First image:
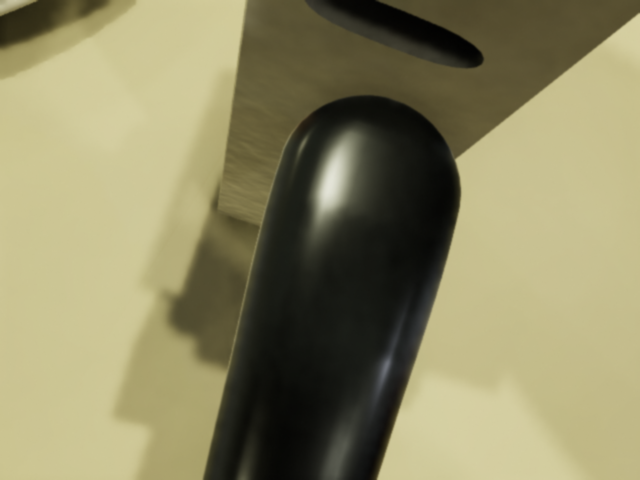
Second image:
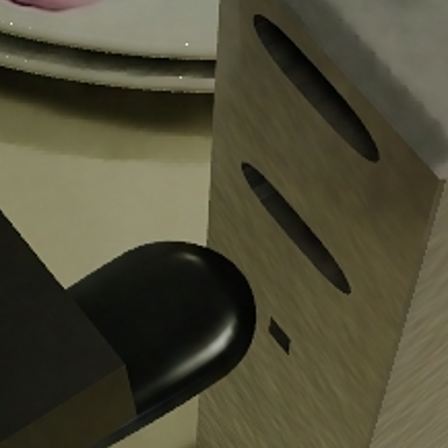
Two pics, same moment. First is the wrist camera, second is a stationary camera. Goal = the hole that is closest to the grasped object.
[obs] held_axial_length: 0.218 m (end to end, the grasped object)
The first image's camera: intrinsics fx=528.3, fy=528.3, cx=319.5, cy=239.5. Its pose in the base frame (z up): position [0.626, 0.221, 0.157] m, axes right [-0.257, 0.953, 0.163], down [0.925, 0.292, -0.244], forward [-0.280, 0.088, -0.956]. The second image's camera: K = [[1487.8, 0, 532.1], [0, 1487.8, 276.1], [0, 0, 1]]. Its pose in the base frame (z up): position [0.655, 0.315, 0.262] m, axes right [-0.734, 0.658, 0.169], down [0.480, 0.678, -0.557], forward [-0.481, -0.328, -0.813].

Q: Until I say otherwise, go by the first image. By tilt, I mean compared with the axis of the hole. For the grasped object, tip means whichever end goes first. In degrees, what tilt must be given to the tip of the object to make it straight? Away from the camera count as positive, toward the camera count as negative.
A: +5°
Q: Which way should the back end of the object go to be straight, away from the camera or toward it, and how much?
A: Toward the camera, 5 degrees.
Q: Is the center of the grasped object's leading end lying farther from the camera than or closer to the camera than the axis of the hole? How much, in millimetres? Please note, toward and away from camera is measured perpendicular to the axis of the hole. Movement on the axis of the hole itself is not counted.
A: Closer, 1 mm
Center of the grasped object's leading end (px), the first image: [393, 100]
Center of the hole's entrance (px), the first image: [395, 29]
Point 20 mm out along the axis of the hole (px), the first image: [356, 175]
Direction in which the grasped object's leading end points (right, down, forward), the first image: [0.25, -0.95, 0.19]
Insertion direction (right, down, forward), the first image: [0.26, -0.92, 0.28]
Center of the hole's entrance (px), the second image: [294, 227]
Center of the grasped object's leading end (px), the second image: [239, 269]
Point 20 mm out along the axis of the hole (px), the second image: [163, 302]
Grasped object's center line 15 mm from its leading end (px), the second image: [139, 336]
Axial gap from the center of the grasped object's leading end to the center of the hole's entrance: 10 mm
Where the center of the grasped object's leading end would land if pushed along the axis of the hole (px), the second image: [303, 233]
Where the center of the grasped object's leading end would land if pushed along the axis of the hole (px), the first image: [411, 30]
